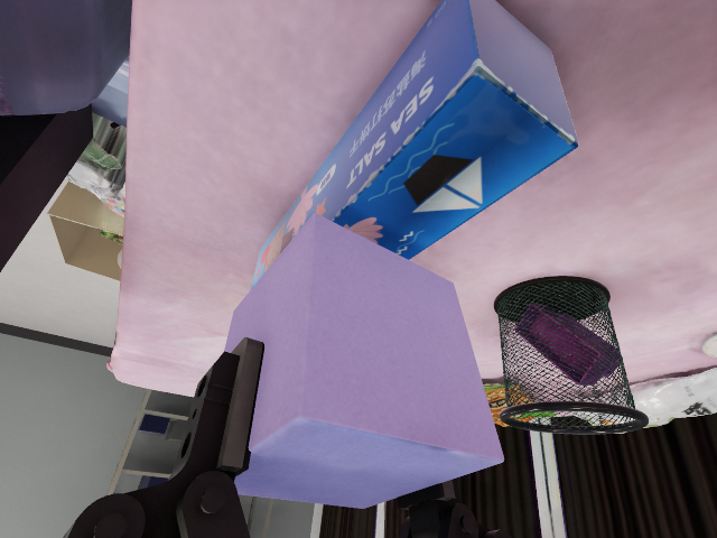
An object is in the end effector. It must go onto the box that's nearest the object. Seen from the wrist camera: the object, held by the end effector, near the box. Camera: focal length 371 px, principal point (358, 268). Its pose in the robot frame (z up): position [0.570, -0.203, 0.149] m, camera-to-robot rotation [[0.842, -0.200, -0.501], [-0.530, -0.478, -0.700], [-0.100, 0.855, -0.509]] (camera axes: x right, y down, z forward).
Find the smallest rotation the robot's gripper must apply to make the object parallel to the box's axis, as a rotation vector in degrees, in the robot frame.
[6, -13, 0]

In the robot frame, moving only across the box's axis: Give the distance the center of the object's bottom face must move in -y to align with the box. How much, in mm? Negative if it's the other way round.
+8.9

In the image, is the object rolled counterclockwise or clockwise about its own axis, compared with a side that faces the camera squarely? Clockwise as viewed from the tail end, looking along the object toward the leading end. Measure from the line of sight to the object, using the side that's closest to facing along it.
clockwise

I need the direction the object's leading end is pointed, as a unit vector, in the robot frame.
[-0.22, -0.11, -0.97]

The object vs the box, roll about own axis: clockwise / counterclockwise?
clockwise

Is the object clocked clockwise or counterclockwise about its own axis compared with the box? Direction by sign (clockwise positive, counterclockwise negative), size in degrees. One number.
+5

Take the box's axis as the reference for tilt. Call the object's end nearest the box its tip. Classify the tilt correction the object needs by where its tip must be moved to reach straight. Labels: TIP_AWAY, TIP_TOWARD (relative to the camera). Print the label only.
TIP_TOWARD

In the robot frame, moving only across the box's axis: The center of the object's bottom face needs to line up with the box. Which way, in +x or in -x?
-x

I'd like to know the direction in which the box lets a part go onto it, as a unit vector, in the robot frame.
[0.00, 0.00, -1.00]

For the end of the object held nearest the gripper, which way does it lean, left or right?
right

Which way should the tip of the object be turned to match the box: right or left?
Right

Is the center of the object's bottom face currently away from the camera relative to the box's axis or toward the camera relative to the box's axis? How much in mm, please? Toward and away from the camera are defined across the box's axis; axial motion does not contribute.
10.5 mm toward

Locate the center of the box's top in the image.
(348, 262)

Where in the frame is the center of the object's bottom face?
(341, 297)

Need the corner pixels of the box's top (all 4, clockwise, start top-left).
(475, 64), (583, 147), (304, 331), (244, 313)

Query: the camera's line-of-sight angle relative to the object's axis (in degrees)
51

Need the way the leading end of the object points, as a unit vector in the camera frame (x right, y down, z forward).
[-0.03, -0.73, 0.68]
